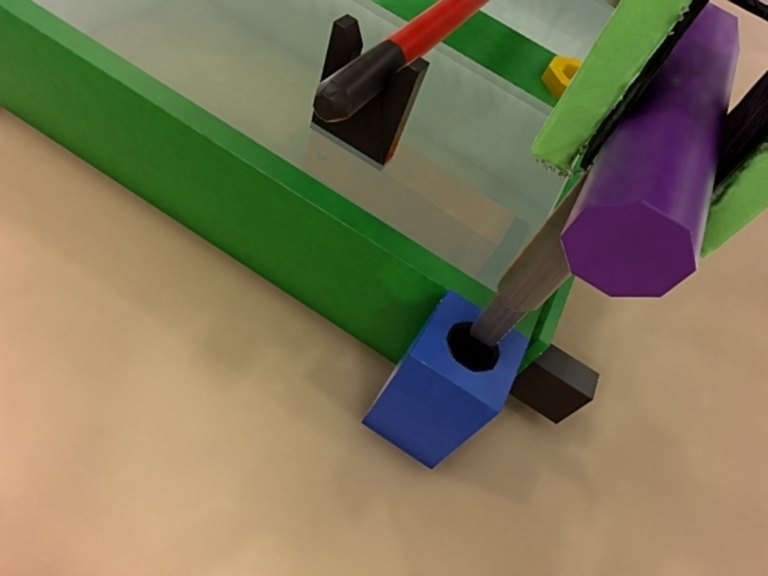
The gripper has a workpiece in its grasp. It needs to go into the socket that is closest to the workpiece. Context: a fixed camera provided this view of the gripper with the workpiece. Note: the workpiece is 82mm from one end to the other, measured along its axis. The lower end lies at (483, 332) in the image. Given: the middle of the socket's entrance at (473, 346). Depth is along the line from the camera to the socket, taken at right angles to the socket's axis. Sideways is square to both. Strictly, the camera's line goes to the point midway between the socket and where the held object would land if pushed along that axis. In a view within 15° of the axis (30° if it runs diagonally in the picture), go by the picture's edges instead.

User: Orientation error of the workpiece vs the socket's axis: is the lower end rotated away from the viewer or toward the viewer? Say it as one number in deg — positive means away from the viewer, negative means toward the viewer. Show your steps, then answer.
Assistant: If it were straight, the workpiece would be seen about 42° from end-on
It's seen about 38° from end-on
Its back end leans 42 - 38 = 4° toward the viewer, so its lower end points away from the viewer
=> 4
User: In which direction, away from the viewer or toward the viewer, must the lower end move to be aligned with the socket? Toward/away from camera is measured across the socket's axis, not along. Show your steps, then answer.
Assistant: Lower end at (483, 332), socket at (473, 346)
Gap along the axis ≈ 1.8 mm
Pushed straight in, it lands at (480, 336)
Its miss has a component of 12.0 px away from the viewer
Scale that way ≈ 2.7 px/mm
Offset = 12.0 / 2.7 = 4.4 mm
=> Toward
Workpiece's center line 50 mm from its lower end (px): (584, 218)
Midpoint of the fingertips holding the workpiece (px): (630, 171)
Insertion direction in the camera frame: [-0.29, 0.57, 0.77]
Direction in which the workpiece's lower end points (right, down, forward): [-0.25, 0.53, 0.81]
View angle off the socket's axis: 40°
